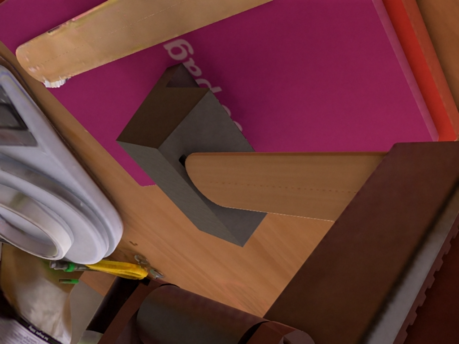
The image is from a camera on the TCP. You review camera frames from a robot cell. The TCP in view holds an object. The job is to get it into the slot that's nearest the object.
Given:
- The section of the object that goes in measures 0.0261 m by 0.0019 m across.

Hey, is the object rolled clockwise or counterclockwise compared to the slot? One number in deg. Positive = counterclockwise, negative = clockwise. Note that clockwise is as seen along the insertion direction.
-10

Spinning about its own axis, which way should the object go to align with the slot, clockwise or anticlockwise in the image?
It should go anticlockwise.

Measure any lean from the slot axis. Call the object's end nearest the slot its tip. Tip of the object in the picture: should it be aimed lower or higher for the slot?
higher

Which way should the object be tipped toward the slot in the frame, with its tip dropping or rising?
rising

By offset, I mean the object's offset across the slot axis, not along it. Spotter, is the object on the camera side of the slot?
Yes

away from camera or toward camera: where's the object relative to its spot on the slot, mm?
toward camera, 4.8 mm

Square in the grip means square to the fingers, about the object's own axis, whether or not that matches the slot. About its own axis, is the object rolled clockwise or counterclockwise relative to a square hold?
Clockwise

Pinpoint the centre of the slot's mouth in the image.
[199, 179]

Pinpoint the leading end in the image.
[192, 179]

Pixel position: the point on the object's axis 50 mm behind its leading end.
[279, 186]

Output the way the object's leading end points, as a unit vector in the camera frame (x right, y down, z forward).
[-0.63, -0.03, 0.77]

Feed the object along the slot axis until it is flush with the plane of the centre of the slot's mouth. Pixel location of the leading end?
[190, 178]

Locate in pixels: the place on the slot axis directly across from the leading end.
[201, 179]
